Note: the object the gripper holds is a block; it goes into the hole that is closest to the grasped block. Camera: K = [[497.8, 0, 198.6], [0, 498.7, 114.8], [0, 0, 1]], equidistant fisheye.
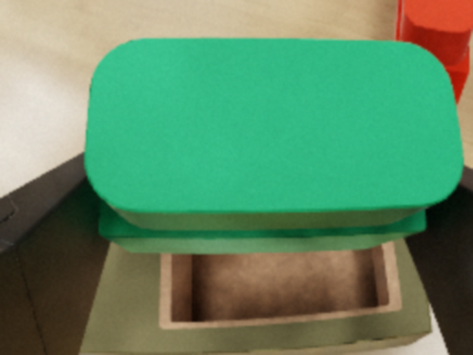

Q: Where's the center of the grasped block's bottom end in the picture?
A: (250, 193)
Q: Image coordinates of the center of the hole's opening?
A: (275, 260)
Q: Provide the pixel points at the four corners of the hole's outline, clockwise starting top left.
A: (172, 216), (374, 195), (390, 305), (170, 322)
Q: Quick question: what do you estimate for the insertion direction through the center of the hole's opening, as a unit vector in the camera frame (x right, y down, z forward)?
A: [0.23, 0.52, 0.82]
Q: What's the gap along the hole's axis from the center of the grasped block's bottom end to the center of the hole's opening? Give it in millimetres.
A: 33.2 mm
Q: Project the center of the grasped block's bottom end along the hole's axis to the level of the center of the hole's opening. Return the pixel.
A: (264, 232)
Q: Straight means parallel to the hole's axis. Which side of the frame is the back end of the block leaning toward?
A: Right
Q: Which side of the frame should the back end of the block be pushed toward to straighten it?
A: Left
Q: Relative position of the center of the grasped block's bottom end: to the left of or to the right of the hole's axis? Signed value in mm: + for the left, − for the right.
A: 0.6
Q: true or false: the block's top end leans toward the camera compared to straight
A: true
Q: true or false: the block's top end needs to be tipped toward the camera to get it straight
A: false
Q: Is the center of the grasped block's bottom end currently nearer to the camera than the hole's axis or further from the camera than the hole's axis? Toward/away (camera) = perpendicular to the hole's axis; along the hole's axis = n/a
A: Further
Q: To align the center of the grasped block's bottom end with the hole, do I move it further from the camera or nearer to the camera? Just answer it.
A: Nearer
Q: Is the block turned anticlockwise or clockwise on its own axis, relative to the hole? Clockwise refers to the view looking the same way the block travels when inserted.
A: Clockwise
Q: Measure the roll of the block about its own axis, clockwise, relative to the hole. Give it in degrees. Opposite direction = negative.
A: 2
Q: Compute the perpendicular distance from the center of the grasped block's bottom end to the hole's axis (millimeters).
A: 10.3
